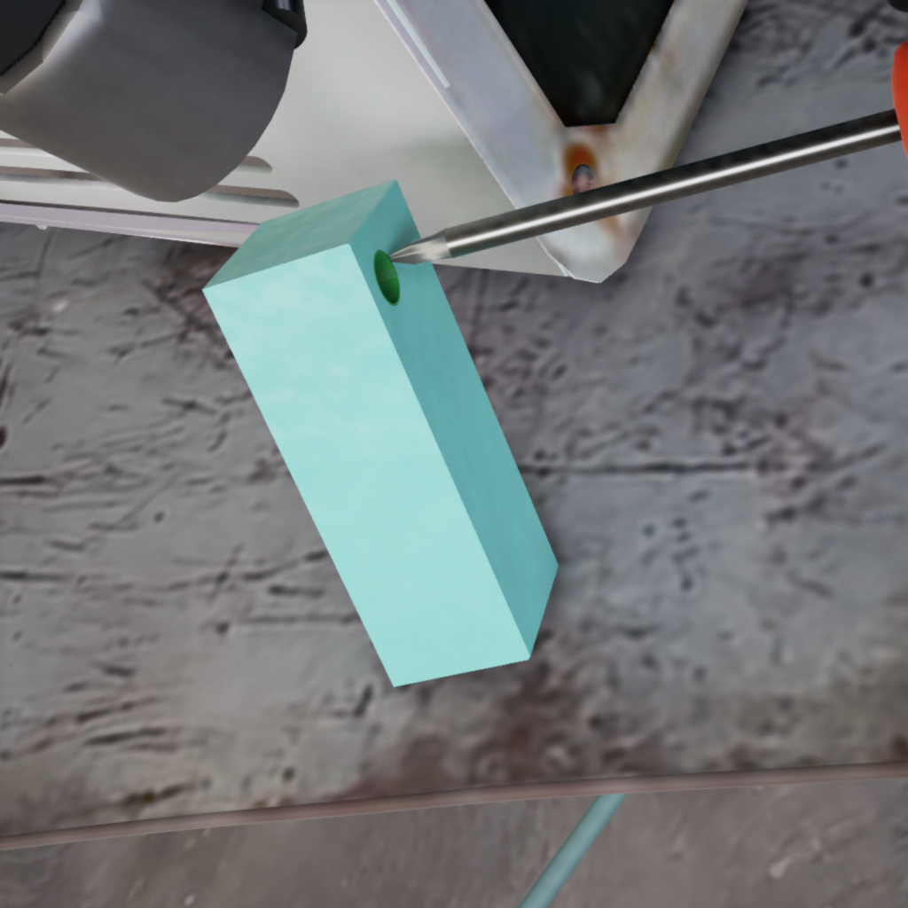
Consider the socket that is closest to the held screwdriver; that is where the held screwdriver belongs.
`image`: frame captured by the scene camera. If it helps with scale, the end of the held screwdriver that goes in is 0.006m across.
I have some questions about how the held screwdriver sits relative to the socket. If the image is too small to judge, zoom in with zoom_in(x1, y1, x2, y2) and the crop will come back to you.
zoom_in(340, 190, 480, 330)
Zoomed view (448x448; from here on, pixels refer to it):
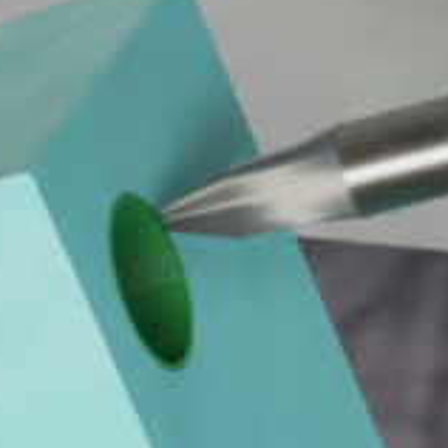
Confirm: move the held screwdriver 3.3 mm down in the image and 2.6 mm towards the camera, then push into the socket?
Not yet. Tilt the held screwdriver's tail end 2° up in the image and 6° towards the camera, pivoting on its leading end. Then make that move, and guide it straight in.
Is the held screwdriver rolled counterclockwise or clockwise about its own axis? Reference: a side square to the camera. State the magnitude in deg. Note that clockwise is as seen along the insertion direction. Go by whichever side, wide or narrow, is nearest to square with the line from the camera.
counterclockwise, 5°
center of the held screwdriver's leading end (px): (167, 219)
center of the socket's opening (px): (151, 281)
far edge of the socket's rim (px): (181, 272)
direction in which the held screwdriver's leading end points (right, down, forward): [-0.94, 0.22, 0.26]
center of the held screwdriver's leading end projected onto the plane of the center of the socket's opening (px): (151, 224)
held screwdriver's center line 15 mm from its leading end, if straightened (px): (391, 150)
